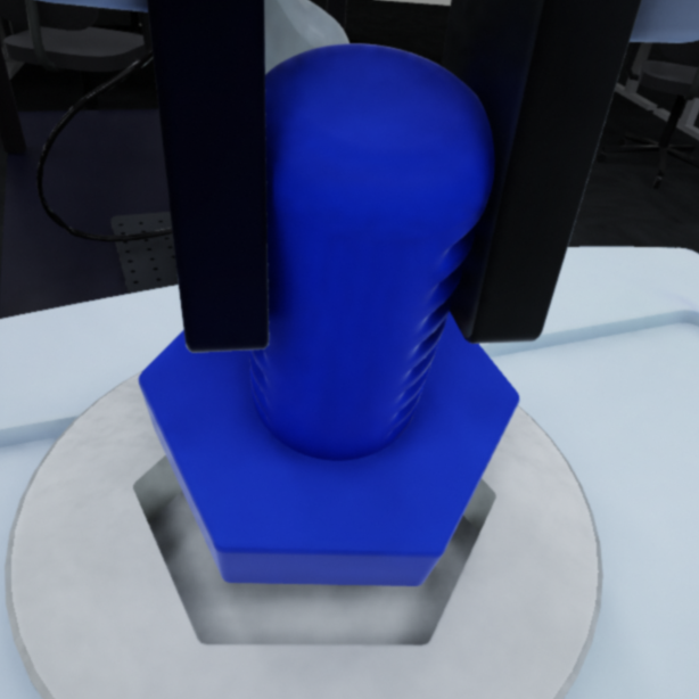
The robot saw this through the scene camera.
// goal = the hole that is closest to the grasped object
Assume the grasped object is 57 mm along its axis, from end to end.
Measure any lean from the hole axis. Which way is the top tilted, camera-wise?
Toward the camera.
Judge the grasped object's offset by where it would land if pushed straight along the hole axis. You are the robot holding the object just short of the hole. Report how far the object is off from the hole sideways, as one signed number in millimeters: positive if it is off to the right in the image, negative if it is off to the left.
+1 mm
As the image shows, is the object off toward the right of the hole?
Yes
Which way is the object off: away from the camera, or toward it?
away
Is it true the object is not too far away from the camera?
No
